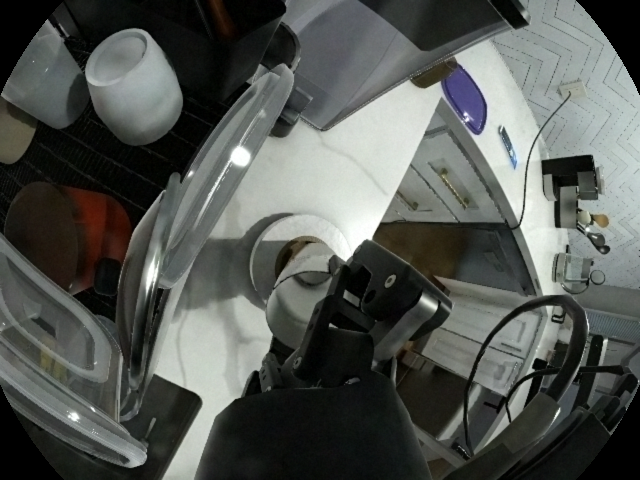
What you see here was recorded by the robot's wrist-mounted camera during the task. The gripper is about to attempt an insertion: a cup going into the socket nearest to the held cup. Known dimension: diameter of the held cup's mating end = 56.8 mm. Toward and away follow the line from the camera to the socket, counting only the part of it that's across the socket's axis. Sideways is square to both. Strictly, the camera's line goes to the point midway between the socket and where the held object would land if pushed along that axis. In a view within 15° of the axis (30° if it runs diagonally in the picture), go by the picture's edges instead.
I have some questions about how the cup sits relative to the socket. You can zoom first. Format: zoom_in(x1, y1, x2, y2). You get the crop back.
zoom_in(250, 200, 430, 380)
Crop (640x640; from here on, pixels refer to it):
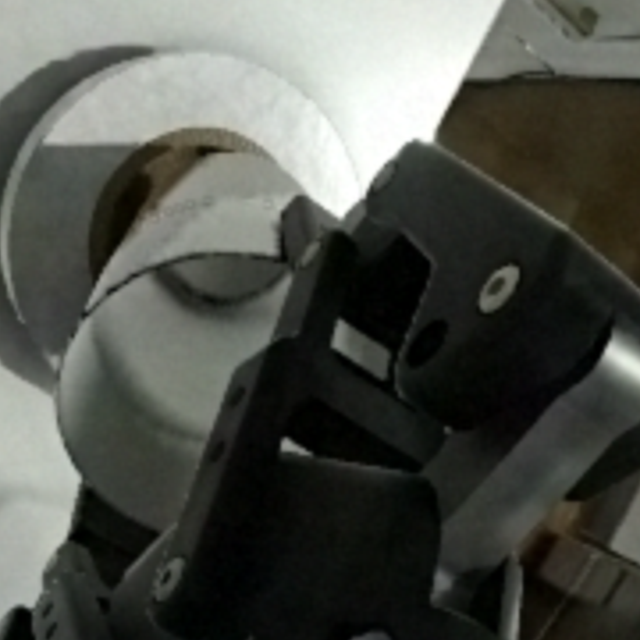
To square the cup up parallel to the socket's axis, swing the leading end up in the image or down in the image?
Down
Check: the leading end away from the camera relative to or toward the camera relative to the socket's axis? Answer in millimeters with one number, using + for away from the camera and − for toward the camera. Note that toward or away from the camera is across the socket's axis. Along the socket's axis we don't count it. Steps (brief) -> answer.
Leading end at x=228, y=235, socket at x=200, y=243
Gap along the axis ≈ 12.7 mm
Pushed straight in, it lands at x=213, y=229
Its miss has a component of 6.3 px away from the camera
Scale that way ≈ 2.97 px/mm
Offset = 6.3 / 2.97 = 2.1 mm
Final answer: +2.1
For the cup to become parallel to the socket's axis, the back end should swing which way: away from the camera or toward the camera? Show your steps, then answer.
Leading end at x=228, y=235
50 mm back along its center line: x=230, y=309
If it were straight, that would be at x=305, y=265
The difference has a component of 43.1 px toward the camera
At about 3.62 px/mm, that's 43.1 / 3.62 = 11.9 mm
Its back end leans asin(11.9 / 50) = 14° that way, so its leading end points away from the camera
Final answer: Away
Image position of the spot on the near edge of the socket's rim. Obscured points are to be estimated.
x=112, y=206
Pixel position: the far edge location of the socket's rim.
x=280, y=277
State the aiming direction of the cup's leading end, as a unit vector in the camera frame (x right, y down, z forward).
[-0.03, -0.26, 0.96]
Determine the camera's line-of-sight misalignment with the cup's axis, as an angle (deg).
21
